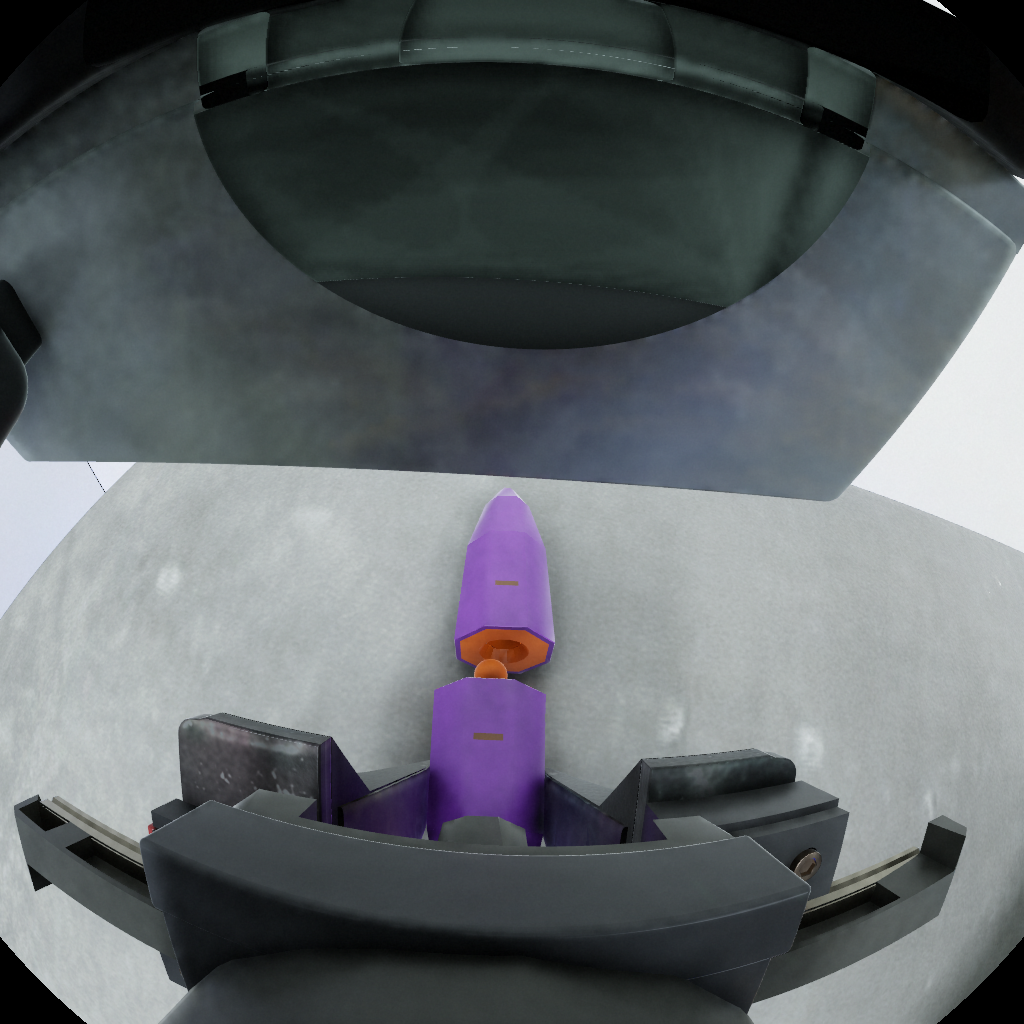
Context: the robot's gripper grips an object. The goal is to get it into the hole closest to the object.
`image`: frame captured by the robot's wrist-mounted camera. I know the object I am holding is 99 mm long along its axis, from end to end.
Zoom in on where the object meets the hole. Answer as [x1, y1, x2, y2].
[410, 600, 610, 800]
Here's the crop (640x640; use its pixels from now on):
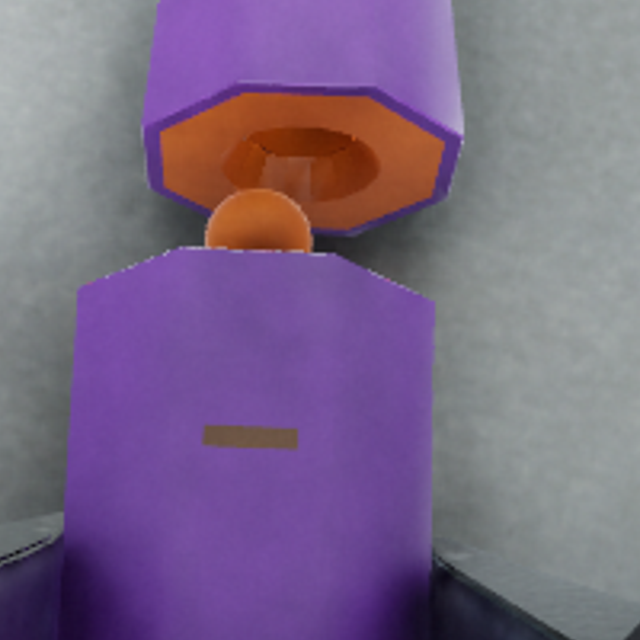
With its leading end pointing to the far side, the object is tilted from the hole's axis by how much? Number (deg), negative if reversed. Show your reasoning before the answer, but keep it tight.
If it were straight, the object would be seen about 63° from end-on
It's seen about 61° from end-on
Its back end leans 63 - 61 = 2° to the near side, so its leading end points to the far side
So: +2
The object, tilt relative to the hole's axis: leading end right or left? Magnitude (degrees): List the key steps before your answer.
Leading end at (260, 195)
30 mm back along its center line: (249, 463)
If it were straight, that would be at (250, 466)
The difference has a component of 0.7 px left
At about 10.59 px/mm, that's 0.7 / 10.59 = 0.1 mm
Its back end leans asin(0.1 / 30) = 0° that way
So: 0°
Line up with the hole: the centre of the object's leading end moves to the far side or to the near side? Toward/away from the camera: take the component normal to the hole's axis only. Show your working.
Leading end at (260, 195), hole at (300, 165)
Gap along the axis ≈ 5.4 mm
Pushed straight in, it lands at (261, 150)
Its miss has a component of 13.5 px to the near side
Scale that way ≈ 4.38 px/mm
Offset = 13.5 / 4.38 = 3.1 mm
So: far side
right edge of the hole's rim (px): (377, 167)
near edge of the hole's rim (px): (302, 127)
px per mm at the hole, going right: 9.2
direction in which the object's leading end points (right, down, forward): [0.01, -0.68, 0.74]
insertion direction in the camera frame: [0.01, -0.70, 0.72]
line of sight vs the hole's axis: 62°
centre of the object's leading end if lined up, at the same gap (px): (299, 209)
